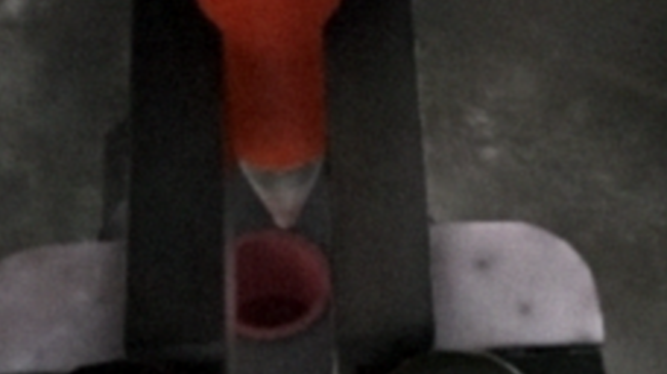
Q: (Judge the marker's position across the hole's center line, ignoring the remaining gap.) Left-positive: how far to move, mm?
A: 2 mm
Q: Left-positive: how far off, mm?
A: -2 mm
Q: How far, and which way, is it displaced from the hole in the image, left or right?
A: 2 mm right
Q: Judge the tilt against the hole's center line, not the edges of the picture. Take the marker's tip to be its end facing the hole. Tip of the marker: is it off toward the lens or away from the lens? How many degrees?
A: Away from the lens, 8.4°
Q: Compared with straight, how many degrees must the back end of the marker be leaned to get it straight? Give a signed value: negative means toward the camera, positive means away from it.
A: +8.4°
